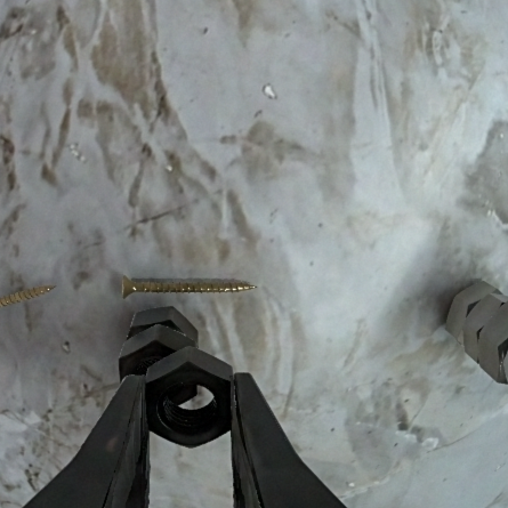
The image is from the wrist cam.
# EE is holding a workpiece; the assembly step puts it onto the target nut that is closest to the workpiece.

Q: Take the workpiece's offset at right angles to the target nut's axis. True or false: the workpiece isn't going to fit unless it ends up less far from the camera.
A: False
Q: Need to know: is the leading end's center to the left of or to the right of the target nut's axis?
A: Right
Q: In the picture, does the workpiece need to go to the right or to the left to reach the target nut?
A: It needs to go to the left.
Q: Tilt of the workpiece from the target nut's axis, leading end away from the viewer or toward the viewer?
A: Away
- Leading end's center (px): (190, 386)
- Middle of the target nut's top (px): (157, 379)
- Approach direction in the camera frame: [0.04, -0.13, 0.99]
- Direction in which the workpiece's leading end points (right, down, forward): [0.04, -0.01, 1.00]
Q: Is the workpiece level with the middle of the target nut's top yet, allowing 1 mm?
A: No
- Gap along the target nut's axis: 5.8 mm
